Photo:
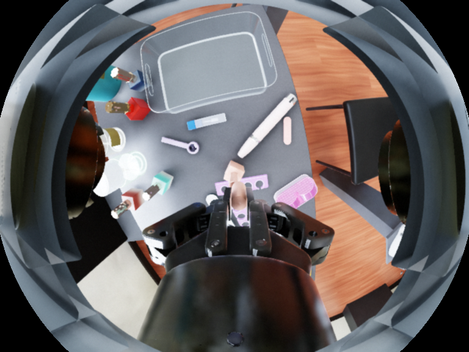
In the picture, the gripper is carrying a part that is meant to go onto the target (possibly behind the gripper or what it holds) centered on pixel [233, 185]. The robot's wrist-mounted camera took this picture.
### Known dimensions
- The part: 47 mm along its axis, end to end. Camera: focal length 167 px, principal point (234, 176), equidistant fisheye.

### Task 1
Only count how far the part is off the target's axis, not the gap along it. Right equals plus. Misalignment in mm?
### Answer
6 mm
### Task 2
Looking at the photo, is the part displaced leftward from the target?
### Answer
No
